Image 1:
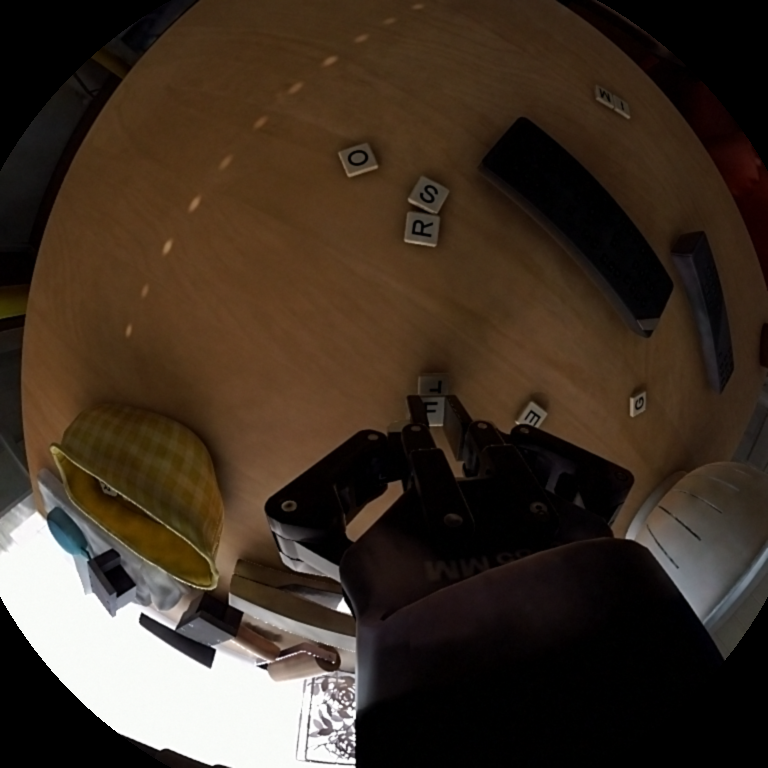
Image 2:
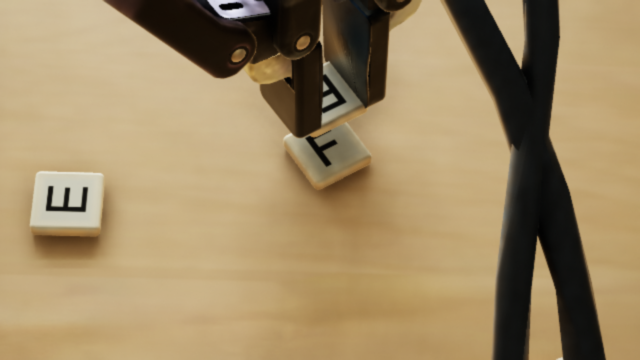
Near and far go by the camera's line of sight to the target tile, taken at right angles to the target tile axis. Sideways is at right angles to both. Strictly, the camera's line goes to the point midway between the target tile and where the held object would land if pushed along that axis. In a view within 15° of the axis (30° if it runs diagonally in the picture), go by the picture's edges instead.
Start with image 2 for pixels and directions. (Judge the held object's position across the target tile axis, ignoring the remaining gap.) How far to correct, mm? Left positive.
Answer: -2 mm
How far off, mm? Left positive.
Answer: 2 mm
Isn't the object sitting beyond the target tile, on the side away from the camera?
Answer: Yes
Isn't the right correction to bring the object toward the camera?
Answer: Yes
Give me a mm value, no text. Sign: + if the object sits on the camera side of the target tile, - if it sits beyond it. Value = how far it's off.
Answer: -10
